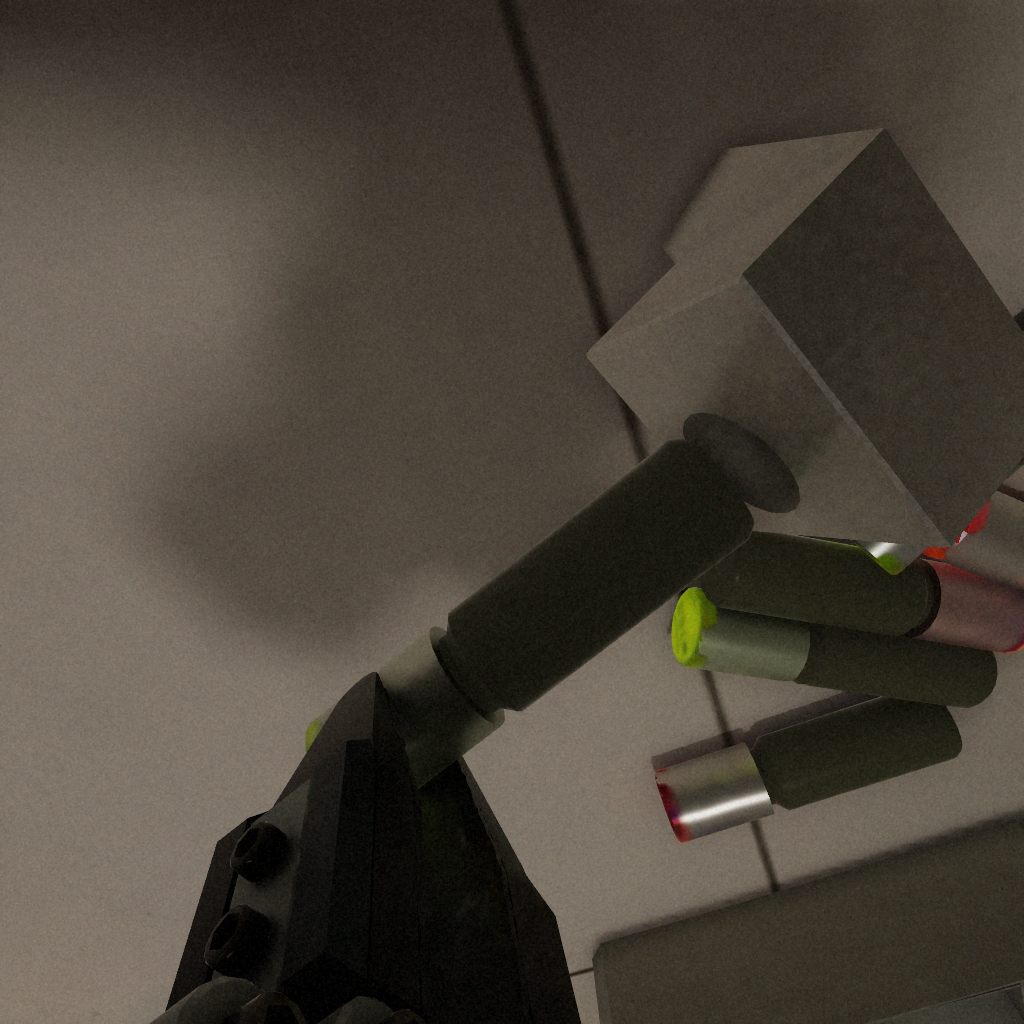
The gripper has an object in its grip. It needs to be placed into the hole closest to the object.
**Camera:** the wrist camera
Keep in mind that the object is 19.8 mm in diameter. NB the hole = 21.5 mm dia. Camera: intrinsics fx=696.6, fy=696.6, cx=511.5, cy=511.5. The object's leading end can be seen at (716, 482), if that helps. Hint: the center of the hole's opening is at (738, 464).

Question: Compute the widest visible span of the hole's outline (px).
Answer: 141

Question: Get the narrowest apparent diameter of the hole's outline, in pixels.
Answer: 61

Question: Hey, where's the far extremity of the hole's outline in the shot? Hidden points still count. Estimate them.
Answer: (719, 484)

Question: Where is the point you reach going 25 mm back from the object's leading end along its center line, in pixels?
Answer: (591, 578)

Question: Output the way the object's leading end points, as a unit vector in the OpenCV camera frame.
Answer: [0.78, -0.62, -0.09]

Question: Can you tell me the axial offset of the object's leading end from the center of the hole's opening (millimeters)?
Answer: 4

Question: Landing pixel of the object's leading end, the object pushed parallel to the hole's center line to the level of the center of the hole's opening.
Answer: (732, 465)

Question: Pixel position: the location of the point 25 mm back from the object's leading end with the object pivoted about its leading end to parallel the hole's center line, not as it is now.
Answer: (612, 597)

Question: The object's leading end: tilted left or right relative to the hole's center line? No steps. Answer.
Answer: right

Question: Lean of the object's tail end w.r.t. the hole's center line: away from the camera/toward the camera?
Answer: away

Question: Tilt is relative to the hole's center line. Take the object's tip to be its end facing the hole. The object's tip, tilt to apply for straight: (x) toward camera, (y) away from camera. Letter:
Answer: y

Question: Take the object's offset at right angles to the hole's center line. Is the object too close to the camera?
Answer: No.

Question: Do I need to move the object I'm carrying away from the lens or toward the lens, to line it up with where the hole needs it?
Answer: I need to move it toward the lens.
